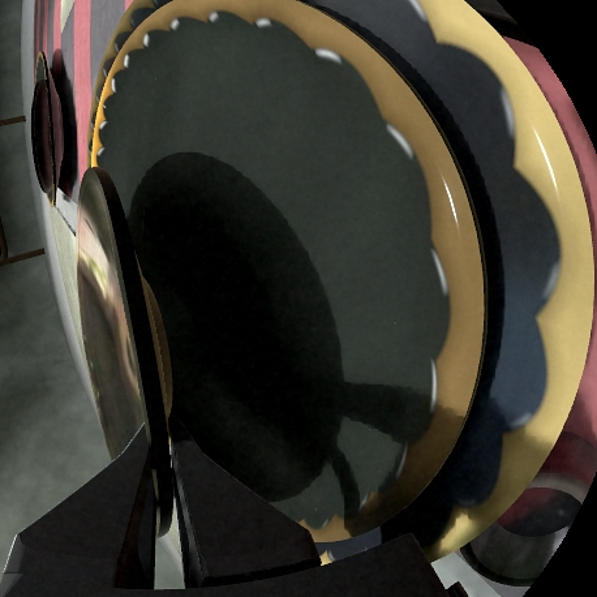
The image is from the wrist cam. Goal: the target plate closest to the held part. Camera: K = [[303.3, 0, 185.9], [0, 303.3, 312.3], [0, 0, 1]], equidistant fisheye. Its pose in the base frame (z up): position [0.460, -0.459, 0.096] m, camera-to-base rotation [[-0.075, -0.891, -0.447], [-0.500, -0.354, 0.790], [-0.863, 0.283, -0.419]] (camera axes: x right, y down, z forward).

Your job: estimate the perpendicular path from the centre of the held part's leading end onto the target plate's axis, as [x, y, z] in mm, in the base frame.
[35.6, -10.8, 0.0]

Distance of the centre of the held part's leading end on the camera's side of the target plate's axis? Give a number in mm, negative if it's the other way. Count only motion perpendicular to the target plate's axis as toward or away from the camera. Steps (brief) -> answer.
Leading end at [143, 349], target plate at [164, 297]
Gap along the axis ≈ 13.6 mm
Pushed straight in, it lands at [163, 342]
Its miss has a component of 15.4 px away from the camera
Scale that way ≈ 0.57 px/mm
Offset = 15.4 / 0.57 = 27.0 mm
=> -27.0

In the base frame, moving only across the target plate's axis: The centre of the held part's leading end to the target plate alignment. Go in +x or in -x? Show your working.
Move down in the image ≈ -25.5 mm, along [-0.87, -0.50, 0.00]
Move away from the camera ≈ -27.0 mm, along [-0.50, 0.87, 0.00]
x: -25.5 × -0.87 + -27.0 × -0.5 = 35.7 mm
=> +x

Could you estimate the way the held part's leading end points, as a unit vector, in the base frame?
[-0.13, -0.09, -0.99]

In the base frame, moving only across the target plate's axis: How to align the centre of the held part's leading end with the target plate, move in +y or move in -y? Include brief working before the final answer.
Move down in the image ≈ -25.5 mm, along [-0.87, -0.50, 0.00]
Move away from the camera ≈ -27.0 mm, along [-0.50, 0.87, 0.00]
y: -25.5 × -0.5 + -27.0 × 0.87 = -10.7 mm
=> -y

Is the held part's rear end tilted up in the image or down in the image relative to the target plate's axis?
Up

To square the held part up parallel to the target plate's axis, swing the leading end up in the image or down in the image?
Up
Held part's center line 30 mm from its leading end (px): [97, 357]
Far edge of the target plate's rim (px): [117, 323]
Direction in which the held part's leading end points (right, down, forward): [0.91, -0.13, 0.40]
